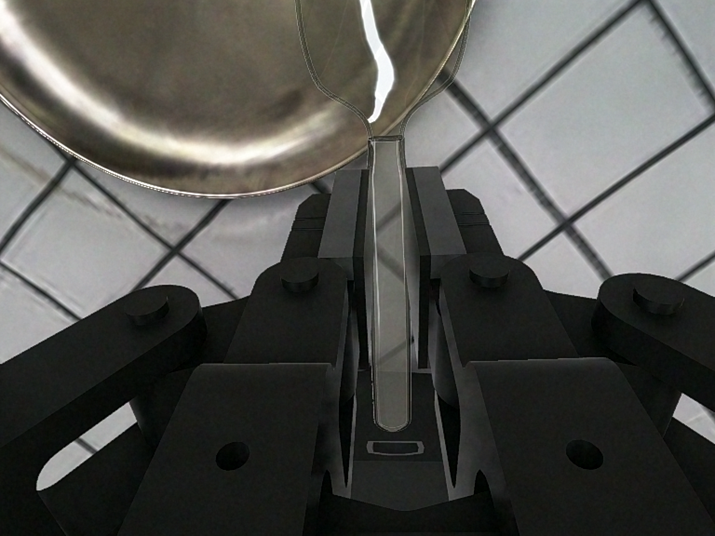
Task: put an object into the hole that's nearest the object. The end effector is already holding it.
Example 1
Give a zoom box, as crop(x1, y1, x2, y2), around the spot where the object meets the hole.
crop(320, 290, 510, 480)
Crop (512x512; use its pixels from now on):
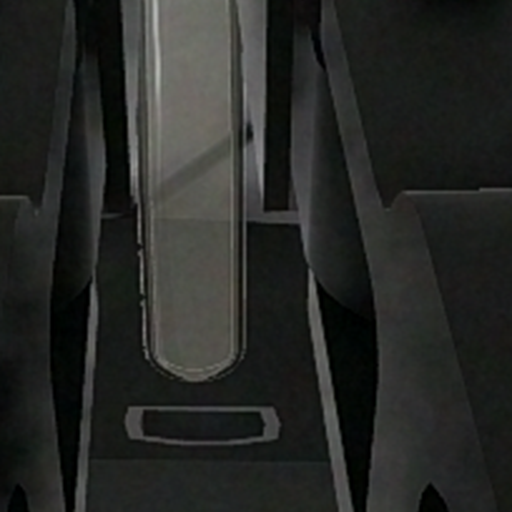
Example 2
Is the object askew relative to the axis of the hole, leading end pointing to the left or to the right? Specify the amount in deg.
right, 1.2°
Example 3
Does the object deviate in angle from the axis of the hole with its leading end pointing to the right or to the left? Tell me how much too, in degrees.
right, 1.2°
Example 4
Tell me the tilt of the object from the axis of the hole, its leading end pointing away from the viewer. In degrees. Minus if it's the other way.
4.8
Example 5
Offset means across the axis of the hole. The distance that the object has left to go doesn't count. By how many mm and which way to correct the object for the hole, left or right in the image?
0.7 mm right
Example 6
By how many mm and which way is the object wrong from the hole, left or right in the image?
0.7 mm left
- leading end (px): (195, 380)
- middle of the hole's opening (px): (202, 425)
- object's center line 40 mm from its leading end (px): (186, 76)
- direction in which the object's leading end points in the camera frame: [0.06, 0.86, 0.50]
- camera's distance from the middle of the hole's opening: 15.3 cm
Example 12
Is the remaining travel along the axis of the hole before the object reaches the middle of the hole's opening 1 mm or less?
no
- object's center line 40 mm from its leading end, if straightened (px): (195, 57)
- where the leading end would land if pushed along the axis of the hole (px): (195, 412)
